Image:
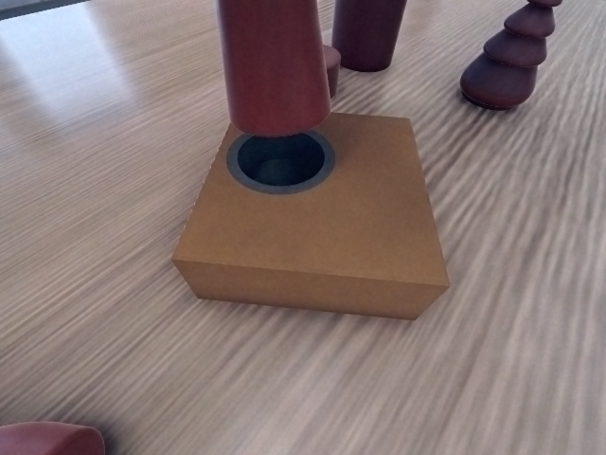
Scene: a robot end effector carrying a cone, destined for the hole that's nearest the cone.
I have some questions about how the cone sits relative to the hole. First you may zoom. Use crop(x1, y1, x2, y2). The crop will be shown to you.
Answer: crop(120, 10, 450, 340)
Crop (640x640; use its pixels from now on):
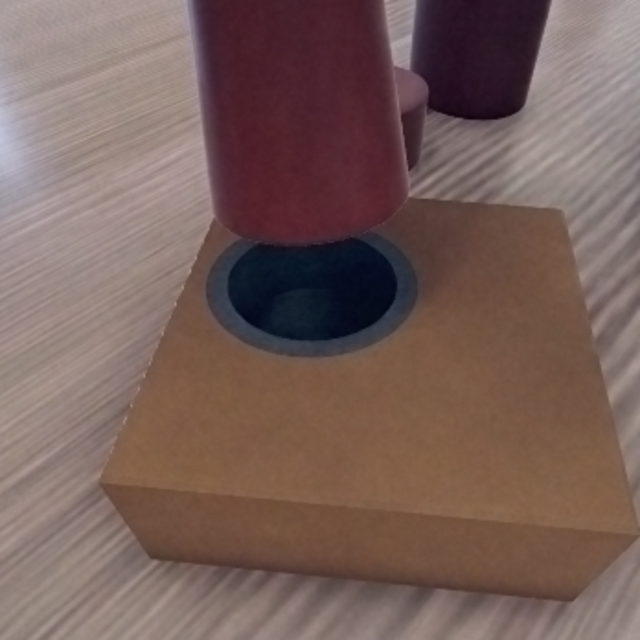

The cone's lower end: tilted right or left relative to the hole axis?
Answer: Right

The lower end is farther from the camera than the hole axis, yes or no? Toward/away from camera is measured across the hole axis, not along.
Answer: No

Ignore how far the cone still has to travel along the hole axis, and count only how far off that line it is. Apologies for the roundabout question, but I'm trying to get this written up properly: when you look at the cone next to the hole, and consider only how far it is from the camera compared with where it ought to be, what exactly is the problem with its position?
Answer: It's too close to the camera

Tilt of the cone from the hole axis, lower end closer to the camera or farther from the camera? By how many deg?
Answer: Closer, 5°

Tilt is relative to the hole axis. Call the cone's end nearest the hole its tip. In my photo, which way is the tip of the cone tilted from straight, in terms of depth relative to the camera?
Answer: Toward the camera

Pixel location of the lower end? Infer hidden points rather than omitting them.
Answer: (310, 194)

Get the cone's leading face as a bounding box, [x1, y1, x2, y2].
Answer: [213, 152, 409, 247]

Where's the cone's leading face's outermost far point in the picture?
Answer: (309, 153)

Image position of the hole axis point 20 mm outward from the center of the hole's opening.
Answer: (307, 148)

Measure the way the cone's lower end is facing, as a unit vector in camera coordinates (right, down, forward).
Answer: [0.07, 0.66, 0.75]

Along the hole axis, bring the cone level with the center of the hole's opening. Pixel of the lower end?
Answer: (315, 297)

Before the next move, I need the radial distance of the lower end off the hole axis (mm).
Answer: 4 mm
